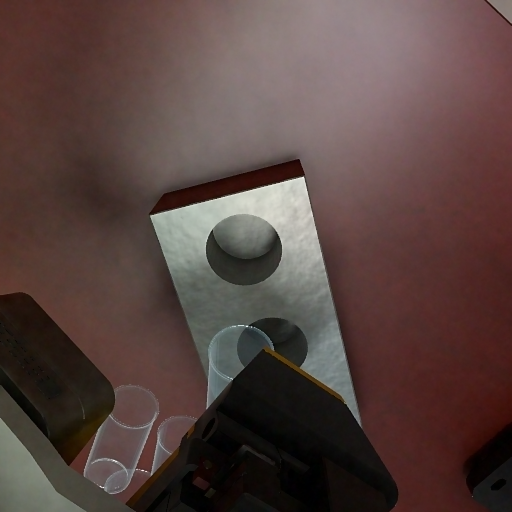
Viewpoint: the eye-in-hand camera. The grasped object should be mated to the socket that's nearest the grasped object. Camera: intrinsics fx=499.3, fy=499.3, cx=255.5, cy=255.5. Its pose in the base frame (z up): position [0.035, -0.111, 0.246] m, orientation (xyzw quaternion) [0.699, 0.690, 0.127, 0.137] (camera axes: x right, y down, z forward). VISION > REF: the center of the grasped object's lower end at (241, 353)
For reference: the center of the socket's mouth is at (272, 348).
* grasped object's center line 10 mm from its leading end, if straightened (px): (240, 365)
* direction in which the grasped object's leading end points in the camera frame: [0.01, -0.37, 0.93]
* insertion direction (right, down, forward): [0.01, -0.37, 0.93]

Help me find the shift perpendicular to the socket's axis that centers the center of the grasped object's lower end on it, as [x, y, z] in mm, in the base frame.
[-0.6, 15.0, 0.0]

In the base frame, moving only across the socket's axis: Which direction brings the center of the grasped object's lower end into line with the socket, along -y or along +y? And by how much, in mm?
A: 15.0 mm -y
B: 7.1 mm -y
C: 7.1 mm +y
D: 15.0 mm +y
D
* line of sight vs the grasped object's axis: 33°
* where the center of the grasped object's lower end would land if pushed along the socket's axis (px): (241, 350)

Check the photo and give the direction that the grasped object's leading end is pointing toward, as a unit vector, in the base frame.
[0.00, 0.00, -1.00]

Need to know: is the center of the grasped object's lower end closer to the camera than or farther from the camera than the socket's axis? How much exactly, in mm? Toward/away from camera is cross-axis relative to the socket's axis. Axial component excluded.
1.0 mm farther

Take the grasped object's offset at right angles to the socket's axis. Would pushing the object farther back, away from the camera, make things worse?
Yes
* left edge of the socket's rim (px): (236, 348)
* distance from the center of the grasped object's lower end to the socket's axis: 15.0 mm
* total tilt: 0°
